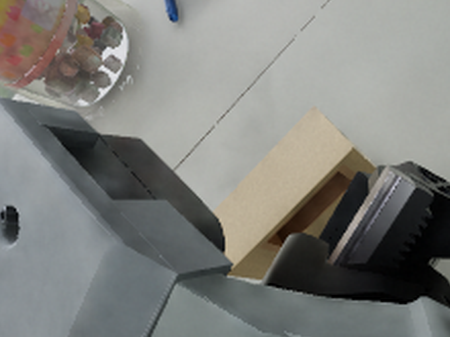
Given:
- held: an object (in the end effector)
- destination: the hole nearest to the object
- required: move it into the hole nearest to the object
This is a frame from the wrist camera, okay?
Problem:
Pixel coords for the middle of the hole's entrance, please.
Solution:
[310, 211]
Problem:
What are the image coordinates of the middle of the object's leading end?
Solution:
[335, 225]
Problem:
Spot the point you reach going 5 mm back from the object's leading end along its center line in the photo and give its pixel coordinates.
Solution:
[343, 232]
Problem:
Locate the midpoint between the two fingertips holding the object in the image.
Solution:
[360, 237]
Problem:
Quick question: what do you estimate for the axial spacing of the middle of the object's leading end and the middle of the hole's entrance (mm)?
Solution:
33.2 mm
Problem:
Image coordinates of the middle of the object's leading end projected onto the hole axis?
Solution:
[343, 255]
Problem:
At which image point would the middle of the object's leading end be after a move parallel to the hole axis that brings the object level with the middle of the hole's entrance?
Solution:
[299, 178]
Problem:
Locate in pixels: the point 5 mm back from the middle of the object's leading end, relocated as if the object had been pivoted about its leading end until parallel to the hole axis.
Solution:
[341, 233]
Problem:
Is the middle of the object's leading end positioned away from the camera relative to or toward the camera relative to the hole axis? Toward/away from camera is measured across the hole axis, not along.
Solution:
toward
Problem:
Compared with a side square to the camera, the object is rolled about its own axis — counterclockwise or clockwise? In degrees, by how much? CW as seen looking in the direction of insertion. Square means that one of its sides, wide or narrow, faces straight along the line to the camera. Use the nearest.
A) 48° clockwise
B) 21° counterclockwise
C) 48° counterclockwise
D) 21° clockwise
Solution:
B
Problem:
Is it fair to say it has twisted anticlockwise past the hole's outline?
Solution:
Yes
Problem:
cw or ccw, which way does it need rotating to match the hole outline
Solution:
cw
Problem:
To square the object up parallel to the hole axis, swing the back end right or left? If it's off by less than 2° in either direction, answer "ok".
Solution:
left
